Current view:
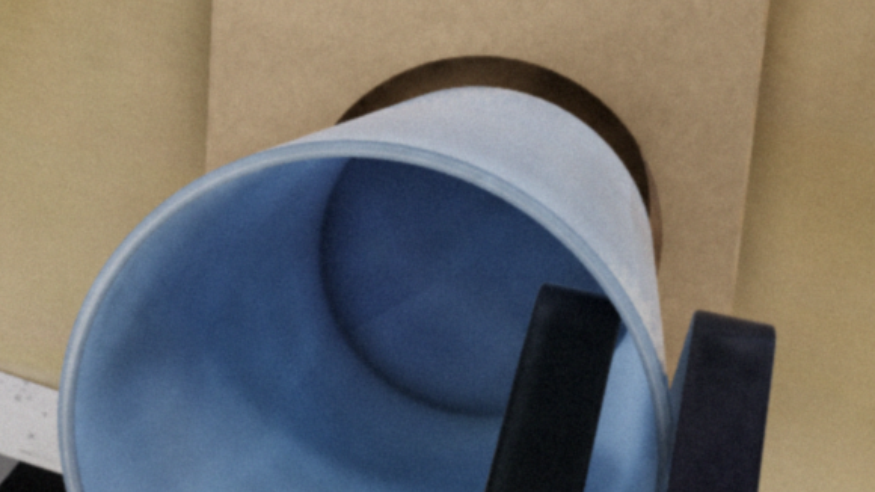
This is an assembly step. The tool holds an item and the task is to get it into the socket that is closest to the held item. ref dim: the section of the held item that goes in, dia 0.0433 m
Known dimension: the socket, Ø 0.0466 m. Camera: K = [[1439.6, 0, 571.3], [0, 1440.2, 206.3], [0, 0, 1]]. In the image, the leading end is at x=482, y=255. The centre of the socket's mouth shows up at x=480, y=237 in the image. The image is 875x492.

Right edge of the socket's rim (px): x=662, y=235
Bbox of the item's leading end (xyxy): [314, 85, 654, 418]
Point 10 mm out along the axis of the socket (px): x=479, y=257
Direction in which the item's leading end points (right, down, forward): [0.09, -0.20, 0.98]
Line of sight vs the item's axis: 16°

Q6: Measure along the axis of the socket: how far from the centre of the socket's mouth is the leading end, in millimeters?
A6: Unclear from nearly end-on: roughly 0 to 18 mm. A side view would settle it.
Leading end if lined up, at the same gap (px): x=479, y=254
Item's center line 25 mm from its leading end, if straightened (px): x=478, y=315
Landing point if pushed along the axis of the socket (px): x=483, y=238

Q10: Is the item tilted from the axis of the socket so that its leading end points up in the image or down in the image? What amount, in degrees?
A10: 1° down

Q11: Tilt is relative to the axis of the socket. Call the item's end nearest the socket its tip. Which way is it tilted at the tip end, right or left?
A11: right

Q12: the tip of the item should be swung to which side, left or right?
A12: left

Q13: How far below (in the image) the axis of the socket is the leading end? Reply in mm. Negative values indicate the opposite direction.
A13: +0.1
